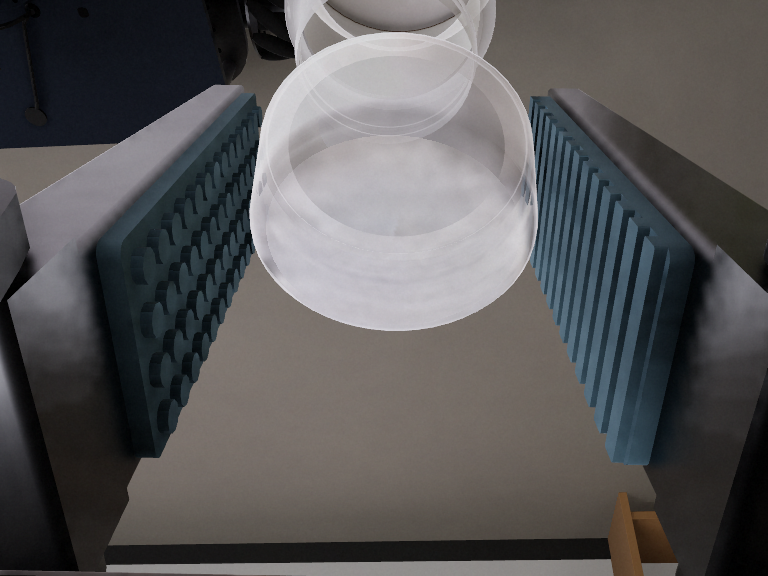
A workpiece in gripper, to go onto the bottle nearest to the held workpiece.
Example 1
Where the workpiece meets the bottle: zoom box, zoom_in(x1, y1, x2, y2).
zoom_in(190, 0, 610, 420)
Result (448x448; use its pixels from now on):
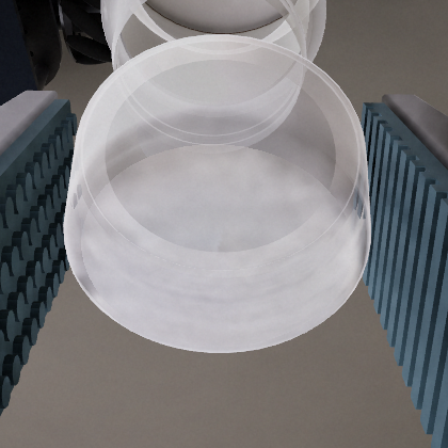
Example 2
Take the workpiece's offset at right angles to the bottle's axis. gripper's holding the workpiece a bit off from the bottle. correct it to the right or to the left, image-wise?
to the left
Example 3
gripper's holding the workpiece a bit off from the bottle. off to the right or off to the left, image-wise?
to the right
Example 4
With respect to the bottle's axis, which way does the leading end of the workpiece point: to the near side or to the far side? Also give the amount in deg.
1.4° to the far side
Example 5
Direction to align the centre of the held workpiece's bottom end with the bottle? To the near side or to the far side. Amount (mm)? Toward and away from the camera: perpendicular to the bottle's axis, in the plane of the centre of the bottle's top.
0.6 mm to the near side
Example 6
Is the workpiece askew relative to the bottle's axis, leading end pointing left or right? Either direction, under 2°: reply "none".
none
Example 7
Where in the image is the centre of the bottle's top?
(208, 66)
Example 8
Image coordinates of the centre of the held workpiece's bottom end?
(219, 166)
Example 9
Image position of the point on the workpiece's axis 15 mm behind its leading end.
(217, 232)
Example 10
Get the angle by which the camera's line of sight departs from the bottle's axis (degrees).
29.7
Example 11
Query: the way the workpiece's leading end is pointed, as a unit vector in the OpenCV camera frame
[0.04, -0.72, 0.69]
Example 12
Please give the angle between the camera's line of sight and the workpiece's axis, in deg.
35.4
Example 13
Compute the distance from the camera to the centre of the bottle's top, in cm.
13.5 cm
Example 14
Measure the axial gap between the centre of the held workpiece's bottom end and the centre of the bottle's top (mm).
27.4
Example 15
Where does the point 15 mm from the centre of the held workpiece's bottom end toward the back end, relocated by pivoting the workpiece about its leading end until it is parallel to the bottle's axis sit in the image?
(216, 234)
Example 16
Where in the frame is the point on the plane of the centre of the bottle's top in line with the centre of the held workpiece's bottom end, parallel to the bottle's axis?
(224, 70)
